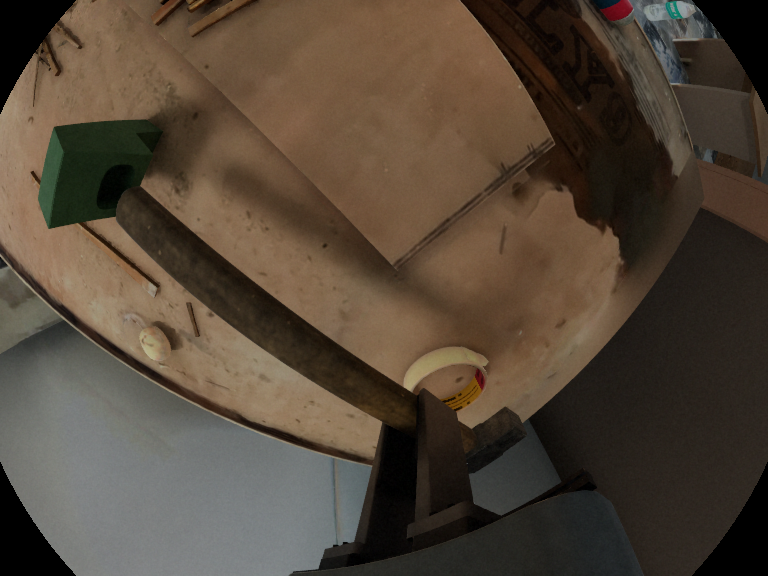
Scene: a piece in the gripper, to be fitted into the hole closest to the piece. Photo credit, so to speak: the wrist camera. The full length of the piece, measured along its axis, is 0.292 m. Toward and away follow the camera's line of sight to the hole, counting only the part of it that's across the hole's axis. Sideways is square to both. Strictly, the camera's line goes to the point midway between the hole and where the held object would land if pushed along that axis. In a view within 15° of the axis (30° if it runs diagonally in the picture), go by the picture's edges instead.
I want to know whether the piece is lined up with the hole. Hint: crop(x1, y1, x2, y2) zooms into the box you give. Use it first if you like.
crop(30, 80, 230, 280)
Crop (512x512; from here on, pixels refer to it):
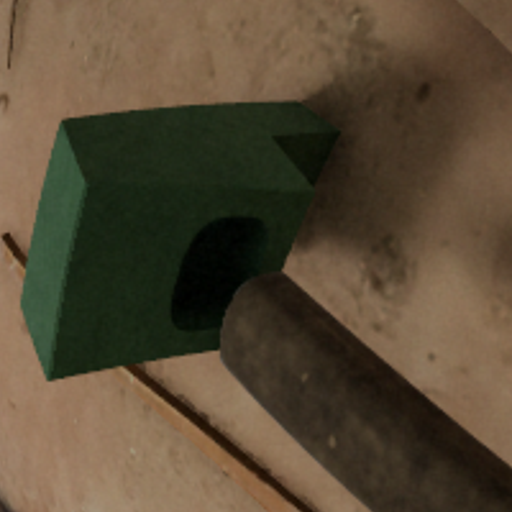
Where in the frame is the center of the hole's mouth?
(219, 275)
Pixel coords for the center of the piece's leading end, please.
(245, 311)
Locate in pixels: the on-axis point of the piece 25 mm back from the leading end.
(309, 373)
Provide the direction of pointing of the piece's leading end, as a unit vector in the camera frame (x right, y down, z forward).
[-0.76, -0.60, -0.26]
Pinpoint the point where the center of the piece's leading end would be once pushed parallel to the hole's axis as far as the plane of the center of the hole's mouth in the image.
(226, 282)
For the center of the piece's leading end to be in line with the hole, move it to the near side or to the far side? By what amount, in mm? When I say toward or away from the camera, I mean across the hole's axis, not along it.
3.6 mm to the near side
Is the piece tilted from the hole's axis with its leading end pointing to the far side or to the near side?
Near side
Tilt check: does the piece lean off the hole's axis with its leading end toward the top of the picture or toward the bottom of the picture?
Down
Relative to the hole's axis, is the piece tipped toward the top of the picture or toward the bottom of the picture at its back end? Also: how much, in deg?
8° up
